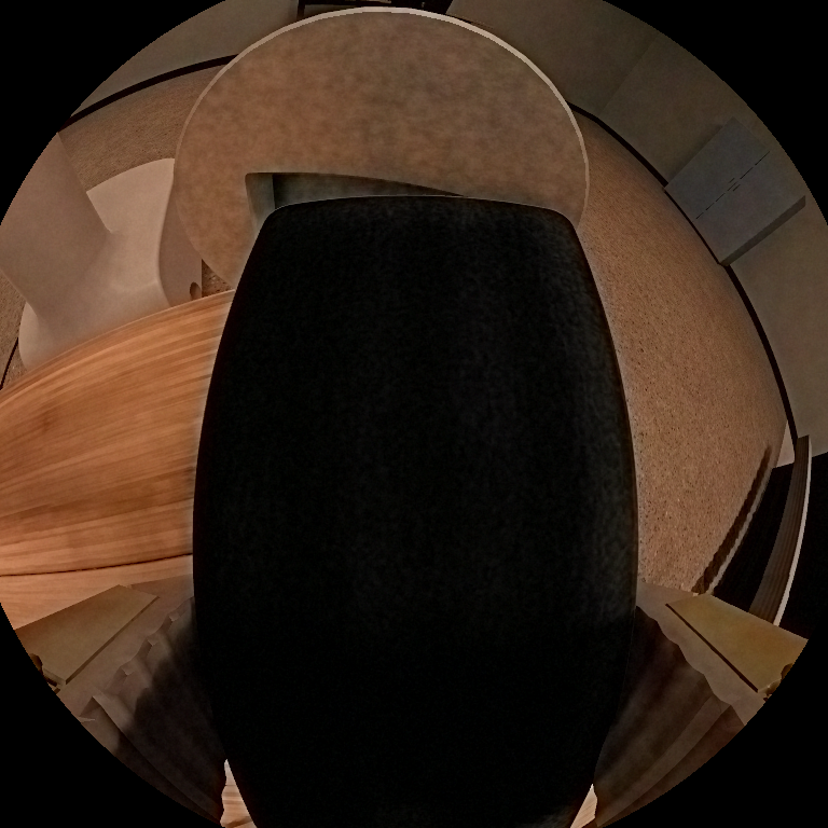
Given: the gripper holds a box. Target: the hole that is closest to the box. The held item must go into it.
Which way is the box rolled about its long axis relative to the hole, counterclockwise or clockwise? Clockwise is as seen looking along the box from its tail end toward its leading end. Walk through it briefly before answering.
Across its leading end, its midline runs from (292, 246) to (541, 247)
Matched to the hole, that would run from (287, 223) to (529, 266)
So it's rolled about 14° counterclockwise
Answer: counterclockwise
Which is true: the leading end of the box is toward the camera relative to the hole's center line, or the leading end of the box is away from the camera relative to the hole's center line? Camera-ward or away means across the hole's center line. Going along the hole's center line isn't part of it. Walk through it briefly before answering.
Leading end at (416, 238), hole at (374, 226)
Gap along the axis ≈ 7.8 mm
Pushed straight in, it lands at (416, 217)
Its miss has a component of 10.5 px toward the camera
Scale that way ≈ 3.15 px/mm
Offset = 10.5 / 3.15 = 3.3 mm
Answer: toward
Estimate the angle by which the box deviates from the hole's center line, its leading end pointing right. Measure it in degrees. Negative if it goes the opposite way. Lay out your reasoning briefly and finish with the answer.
Leading end at (416, 238)
50 mm back along its center line: (412, 479)
If it were straight, that would be at (419, 479)
The difference has a component of 6.3 px left
At about 6.62 px/mm, that's 6.3 / 6.62 = 1.0 mm
Its tail end leans asin(1.0 / 50) = 1° that way, so its leading end points right
Answer: 1
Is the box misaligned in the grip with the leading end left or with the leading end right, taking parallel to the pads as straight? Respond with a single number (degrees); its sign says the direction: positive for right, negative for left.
0
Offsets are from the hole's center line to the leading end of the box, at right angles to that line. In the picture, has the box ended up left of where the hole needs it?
No
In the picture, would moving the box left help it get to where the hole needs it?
Yes
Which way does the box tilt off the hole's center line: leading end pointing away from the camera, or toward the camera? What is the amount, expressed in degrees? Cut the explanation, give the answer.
1 deg toward
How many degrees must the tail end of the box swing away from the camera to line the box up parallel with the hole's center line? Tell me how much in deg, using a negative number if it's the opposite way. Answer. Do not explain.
-1
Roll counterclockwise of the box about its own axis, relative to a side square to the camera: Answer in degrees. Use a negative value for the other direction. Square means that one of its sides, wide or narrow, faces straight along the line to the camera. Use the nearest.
1
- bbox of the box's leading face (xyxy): [274, 203, 559, 282]
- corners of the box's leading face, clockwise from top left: (274, 203), (559, 205), (526, 282), (307, 280)
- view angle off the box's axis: 42 deg
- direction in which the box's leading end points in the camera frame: [0.02, -0.96, 0.28]
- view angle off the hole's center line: 39 deg
